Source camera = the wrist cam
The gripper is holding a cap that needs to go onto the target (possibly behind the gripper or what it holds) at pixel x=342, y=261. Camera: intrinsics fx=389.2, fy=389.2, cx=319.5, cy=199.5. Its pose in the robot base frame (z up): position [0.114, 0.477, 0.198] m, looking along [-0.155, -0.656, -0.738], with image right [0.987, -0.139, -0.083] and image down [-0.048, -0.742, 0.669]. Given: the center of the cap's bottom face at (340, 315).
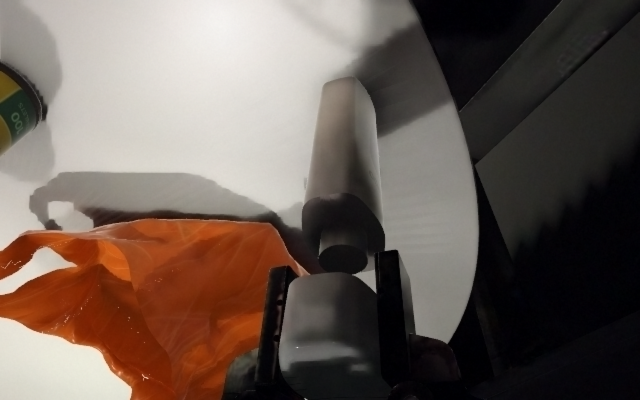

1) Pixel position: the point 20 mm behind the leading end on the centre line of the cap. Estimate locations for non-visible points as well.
(336, 379)
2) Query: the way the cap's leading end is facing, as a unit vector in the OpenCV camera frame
[0.09, -0.68, 0.73]
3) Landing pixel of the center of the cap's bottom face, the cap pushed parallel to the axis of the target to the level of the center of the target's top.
(343, 258)
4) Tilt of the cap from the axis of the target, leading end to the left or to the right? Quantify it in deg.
0 degrees
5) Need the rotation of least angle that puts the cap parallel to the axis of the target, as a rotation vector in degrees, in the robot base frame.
[-1, 0, 0]
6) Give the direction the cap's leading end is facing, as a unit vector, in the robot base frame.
[0.01, 0.02, -1.00]
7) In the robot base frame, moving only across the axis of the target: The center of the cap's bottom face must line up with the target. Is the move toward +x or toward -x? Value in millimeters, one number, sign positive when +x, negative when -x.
-0.3
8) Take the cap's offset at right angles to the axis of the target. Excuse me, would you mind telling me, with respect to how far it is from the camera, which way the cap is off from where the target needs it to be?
Too near the camera
